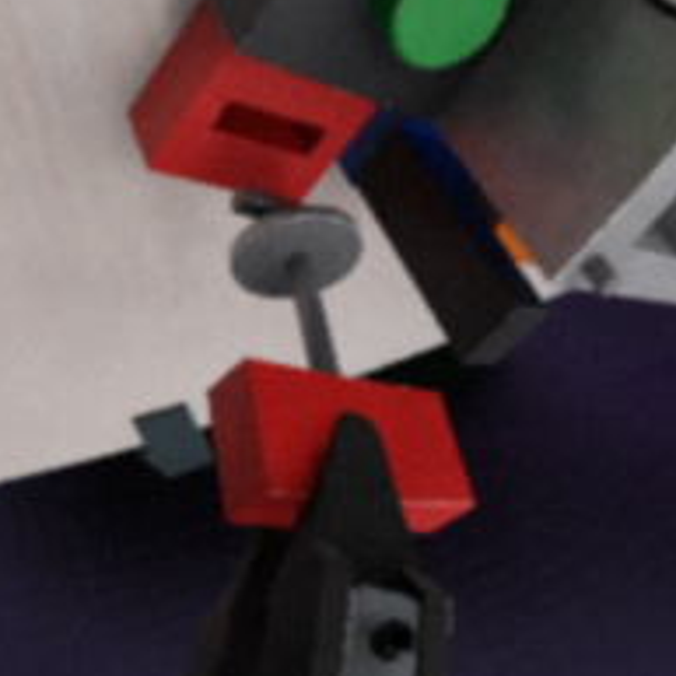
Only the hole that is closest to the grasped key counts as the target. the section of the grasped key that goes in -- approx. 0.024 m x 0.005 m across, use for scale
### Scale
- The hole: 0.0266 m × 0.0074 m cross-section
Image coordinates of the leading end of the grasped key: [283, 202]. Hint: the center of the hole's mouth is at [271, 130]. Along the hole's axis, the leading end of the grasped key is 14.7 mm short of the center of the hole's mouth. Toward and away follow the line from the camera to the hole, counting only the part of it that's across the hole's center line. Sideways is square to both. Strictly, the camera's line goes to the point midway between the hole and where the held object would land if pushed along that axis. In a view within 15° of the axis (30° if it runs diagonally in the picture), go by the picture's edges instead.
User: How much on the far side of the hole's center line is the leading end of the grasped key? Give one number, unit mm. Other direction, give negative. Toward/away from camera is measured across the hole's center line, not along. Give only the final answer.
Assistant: 5

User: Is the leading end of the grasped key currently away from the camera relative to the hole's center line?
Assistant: yes

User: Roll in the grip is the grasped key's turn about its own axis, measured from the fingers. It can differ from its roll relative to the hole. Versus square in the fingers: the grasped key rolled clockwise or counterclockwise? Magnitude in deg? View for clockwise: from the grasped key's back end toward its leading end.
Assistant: clockwise, 5.7°

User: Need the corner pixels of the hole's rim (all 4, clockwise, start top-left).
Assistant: [230, 100], [328, 131], [308, 157], [210, 129]

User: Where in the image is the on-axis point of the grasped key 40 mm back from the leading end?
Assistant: [325, 371]

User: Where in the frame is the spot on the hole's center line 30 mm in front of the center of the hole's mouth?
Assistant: [326, 233]

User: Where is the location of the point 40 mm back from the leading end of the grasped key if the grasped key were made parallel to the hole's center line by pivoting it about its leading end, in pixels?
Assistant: [363, 359]

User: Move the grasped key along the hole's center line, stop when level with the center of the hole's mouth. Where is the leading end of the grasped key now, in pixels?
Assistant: [259, 155]
